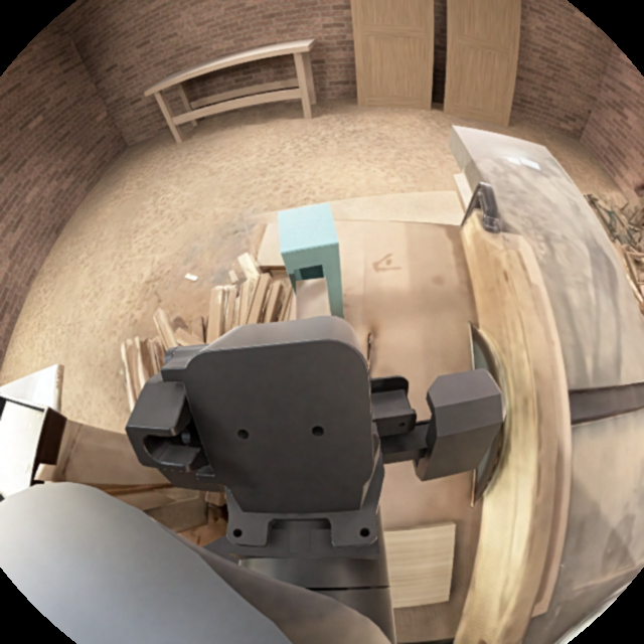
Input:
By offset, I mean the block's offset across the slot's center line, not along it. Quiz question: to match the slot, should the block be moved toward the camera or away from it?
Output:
Away from it
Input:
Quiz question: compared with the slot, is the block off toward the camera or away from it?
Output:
Toward it
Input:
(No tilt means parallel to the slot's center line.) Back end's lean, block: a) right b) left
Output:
b
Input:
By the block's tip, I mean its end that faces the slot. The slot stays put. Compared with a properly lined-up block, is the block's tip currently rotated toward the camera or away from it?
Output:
The tip is rotated 9° away from the camera.
